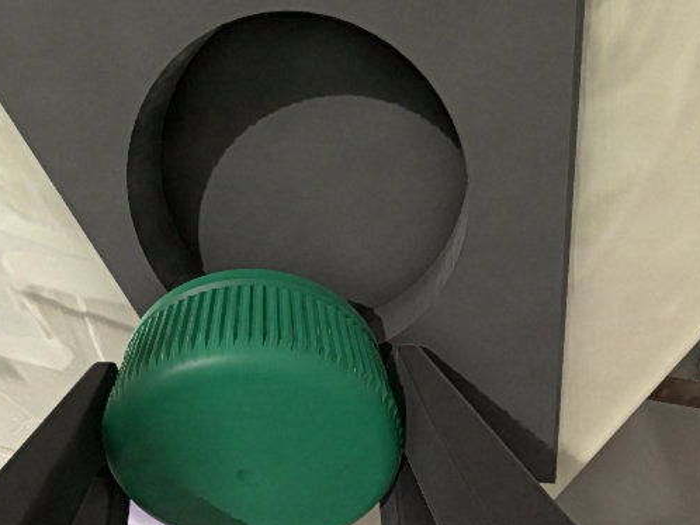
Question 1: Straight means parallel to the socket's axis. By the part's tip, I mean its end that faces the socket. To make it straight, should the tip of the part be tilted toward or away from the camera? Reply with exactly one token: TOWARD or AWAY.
TOWARD

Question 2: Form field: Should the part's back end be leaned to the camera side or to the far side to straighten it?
The back end should be leaned 12° to the far side.

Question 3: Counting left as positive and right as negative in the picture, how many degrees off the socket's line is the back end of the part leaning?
-12°

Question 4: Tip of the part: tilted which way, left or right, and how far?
12° to the left

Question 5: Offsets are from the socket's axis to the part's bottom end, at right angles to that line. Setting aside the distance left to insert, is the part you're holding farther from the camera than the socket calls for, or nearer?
Farther
